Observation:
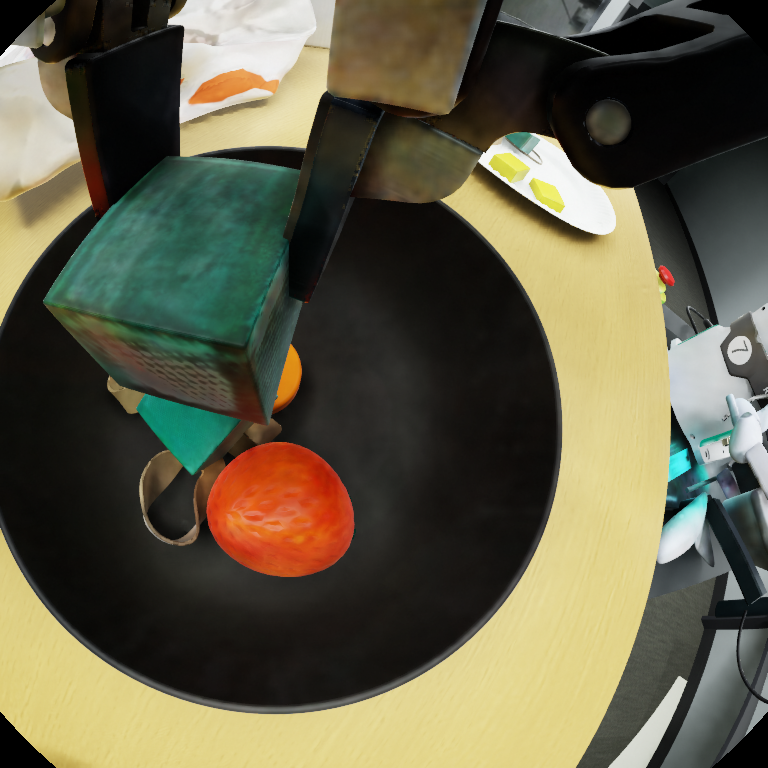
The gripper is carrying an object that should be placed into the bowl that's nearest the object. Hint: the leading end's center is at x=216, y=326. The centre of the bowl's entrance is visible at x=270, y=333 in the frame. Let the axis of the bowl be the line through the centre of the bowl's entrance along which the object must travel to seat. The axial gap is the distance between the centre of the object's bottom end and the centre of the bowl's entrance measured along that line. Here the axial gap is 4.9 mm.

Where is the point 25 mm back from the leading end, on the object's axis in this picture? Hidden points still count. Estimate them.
x=194, y=242

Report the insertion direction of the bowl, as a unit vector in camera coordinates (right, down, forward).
[-0.29, 0.37, 0.88]

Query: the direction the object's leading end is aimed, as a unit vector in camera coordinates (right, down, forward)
[-0.24, 0.41, 0.88]

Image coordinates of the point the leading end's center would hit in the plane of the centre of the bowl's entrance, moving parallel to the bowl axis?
x=218, y=337

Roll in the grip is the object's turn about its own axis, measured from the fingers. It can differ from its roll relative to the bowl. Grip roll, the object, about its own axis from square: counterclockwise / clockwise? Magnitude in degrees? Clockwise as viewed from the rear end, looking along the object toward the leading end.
counterclockwise, 5°

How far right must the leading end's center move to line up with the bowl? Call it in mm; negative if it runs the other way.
12.4

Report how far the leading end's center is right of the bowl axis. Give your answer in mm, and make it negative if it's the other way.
-12.4

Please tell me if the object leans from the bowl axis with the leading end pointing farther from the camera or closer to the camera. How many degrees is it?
closer, 3°

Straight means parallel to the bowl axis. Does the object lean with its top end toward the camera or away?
away

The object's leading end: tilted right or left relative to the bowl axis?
right

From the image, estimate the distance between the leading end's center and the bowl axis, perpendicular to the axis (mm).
12.4 mm
